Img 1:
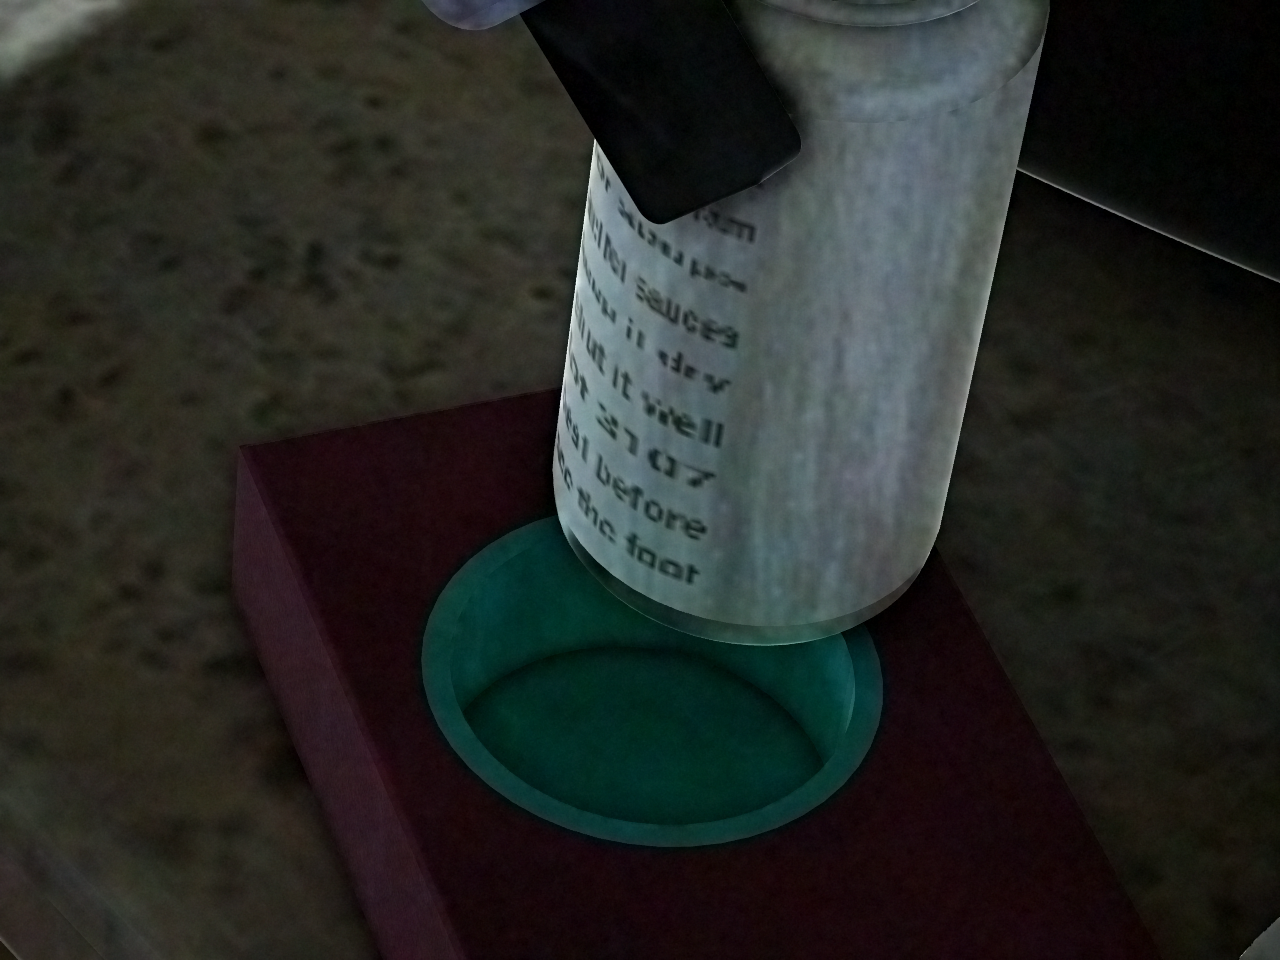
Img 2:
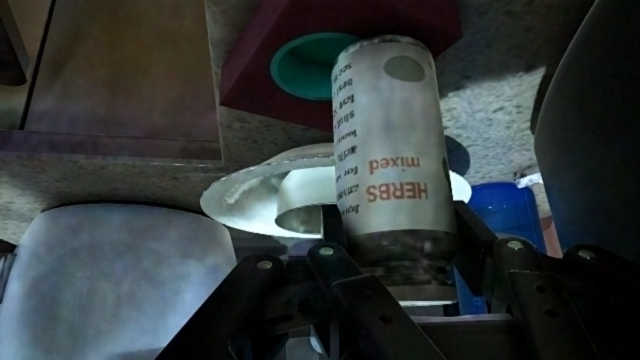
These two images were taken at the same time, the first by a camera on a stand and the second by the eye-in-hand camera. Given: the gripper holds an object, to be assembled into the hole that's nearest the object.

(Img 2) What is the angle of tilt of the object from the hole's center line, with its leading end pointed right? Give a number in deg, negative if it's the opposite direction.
0
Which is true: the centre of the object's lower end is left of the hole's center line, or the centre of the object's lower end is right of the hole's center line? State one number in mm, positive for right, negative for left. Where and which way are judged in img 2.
25.4
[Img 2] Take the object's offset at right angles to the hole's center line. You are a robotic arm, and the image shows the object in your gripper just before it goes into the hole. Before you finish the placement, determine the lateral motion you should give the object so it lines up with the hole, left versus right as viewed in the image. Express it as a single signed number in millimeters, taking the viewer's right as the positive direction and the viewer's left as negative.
-25.4 mm
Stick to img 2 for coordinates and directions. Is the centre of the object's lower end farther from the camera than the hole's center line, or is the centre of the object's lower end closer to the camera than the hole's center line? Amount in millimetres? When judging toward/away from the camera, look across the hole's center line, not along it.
4.2 mm closer
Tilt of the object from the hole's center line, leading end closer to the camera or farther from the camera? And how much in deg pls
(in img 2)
1° closer
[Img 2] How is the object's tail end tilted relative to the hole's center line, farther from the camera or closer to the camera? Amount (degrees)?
1° farther
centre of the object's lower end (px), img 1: [742, 517]
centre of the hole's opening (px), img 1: [653, 670]
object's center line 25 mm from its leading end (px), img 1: [768, 365]
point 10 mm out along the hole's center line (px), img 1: [661, 610]
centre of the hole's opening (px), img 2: [326, 70]
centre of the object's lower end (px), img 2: [381, 64]
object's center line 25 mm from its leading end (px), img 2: [385, 112]
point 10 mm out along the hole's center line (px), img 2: [327, 88]
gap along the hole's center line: 2.1 mm
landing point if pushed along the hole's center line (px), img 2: [380, 60]
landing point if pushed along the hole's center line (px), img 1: [740, 529]
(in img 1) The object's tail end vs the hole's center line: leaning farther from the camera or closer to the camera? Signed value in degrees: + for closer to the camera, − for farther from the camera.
1
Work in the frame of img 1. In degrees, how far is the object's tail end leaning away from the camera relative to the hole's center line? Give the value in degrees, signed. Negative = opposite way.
-1
